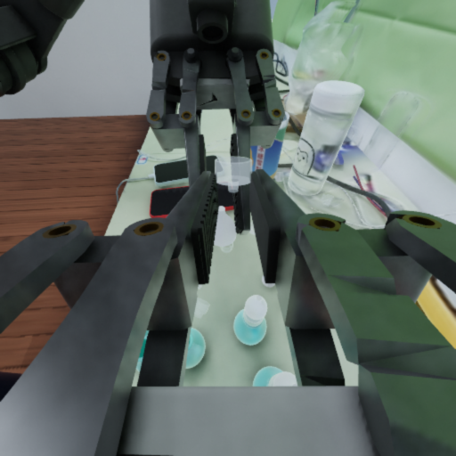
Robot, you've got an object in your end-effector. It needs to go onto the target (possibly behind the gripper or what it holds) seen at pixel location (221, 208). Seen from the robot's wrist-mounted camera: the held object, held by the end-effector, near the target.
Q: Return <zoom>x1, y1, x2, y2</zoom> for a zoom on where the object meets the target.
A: <zoom>170, 140, 270, 240</zoom>
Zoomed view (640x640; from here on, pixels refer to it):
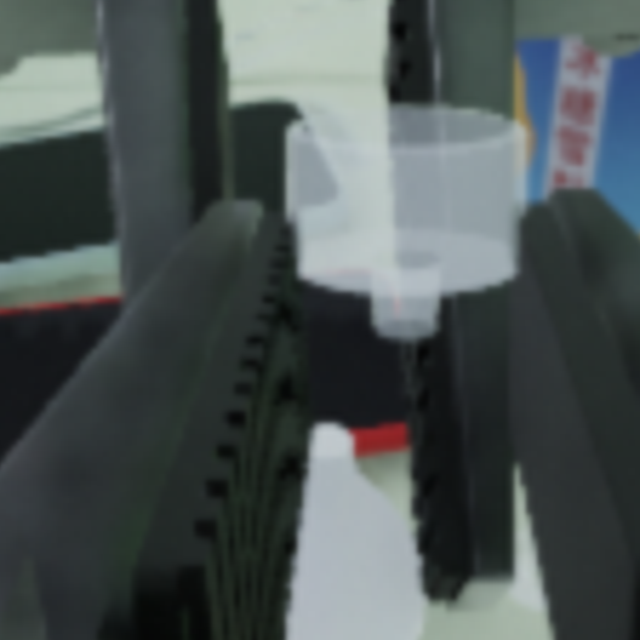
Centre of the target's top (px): (328, 441)
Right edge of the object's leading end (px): (436, 329)
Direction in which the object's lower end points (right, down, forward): [0.00, 0.87, 0.49]

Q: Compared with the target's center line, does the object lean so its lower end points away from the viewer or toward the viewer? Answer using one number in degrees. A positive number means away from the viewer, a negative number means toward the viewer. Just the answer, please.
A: -21

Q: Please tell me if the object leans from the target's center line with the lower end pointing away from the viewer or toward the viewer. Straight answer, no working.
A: Toward

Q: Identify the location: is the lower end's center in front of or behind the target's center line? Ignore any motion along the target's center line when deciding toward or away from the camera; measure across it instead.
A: Behind

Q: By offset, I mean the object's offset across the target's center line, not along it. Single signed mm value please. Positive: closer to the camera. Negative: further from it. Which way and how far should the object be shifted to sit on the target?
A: 1
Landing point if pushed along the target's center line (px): (402, 430)
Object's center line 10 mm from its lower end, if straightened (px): (407, 232)
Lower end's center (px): (405, 329)
